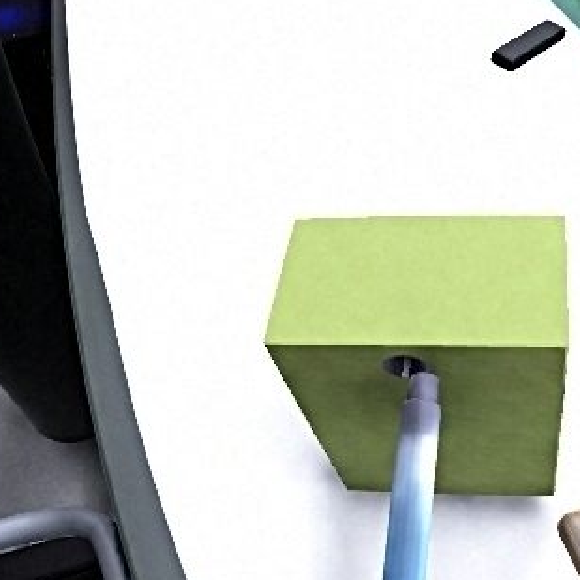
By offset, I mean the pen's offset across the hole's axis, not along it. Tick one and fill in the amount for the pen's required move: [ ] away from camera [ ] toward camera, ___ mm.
Away from camera, 2 mm
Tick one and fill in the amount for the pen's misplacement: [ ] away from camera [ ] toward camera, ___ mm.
Toward camera, 2 mm
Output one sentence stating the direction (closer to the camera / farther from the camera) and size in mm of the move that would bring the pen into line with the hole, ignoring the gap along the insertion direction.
Move it 2 mm farther from the camera.
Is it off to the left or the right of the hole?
right
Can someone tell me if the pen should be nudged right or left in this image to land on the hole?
It should be nudged left.
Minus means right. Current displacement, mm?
-4 mm
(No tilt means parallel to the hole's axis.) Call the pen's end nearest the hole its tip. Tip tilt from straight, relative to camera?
4° toward the camera.
